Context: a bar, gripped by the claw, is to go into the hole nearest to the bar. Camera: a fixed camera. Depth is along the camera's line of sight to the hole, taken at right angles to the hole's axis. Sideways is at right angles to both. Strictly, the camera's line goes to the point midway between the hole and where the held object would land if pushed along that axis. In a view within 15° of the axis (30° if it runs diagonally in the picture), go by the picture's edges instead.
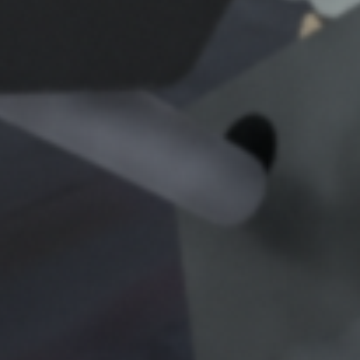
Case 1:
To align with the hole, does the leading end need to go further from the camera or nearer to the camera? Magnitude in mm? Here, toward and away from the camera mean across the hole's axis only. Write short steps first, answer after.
Leading end at (236, 191), hole at (246, 152)
Gap along the axis ≈ 2.1 mm
Pushed straight in, it lands at (262, 201)
Its miss has a component of 32.6 px nearer to the camera
Scale that way ≈ 9.77 px/mm
Offset = 32.6 / 9.77 = 3.3 mm
So: 3.3 mm further
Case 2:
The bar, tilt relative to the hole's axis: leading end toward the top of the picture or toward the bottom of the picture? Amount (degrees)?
5 deg down
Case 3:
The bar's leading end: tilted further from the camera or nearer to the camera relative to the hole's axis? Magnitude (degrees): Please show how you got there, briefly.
If it were straight, the bar would be seen about 53° from end-on
It's seen about 49° from end-on
Its tail end leans 53 - 49 = 4° nearer to the camera, so its leading end points further from the camera
So: 4 deg further
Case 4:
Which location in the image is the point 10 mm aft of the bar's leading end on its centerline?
(108, 120)
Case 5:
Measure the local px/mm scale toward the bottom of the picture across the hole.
14.1
